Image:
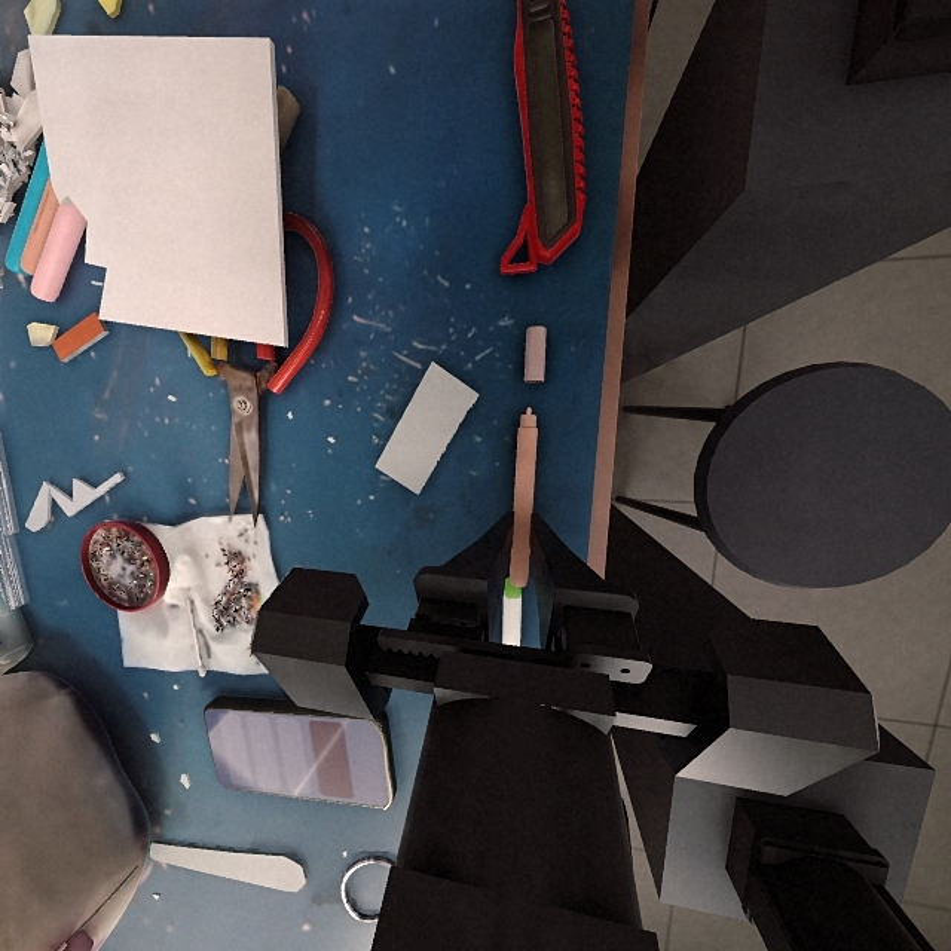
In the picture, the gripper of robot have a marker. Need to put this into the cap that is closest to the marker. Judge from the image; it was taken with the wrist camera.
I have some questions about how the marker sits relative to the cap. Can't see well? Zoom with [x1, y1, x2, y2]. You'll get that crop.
[470, 330, 620, 480]
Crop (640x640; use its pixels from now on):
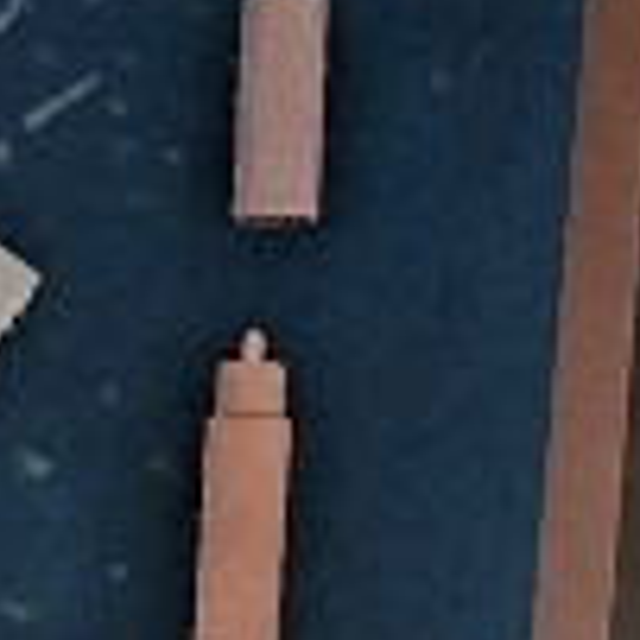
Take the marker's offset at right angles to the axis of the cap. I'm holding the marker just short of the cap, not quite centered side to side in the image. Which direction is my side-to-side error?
Leftward.
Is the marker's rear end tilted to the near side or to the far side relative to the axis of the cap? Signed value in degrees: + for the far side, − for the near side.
-7
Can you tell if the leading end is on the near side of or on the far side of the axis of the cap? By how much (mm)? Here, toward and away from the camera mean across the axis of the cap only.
Hard to tell from this view: probably between 9 mm to the near side and 15 mm to the far side. A closer look or another angle would help.
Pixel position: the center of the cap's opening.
[274, 221]
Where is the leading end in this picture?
[254, 331]
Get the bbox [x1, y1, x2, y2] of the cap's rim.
[239, 215, 311, 226]
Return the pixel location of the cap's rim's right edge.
[311, 220]
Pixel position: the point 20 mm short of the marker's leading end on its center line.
[245, 478]
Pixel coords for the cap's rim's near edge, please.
[275, 215]
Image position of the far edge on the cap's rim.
[274, 226]
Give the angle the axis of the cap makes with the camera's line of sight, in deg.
82
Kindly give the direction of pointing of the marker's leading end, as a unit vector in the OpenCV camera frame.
[0.05, -1.00, -0.04]
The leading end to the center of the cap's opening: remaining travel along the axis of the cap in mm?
15 mm
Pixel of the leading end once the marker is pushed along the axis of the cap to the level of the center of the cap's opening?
[258, 219]
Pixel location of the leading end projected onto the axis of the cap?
[270, 332]
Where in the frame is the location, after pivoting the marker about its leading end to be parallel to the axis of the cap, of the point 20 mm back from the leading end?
[248, 478]
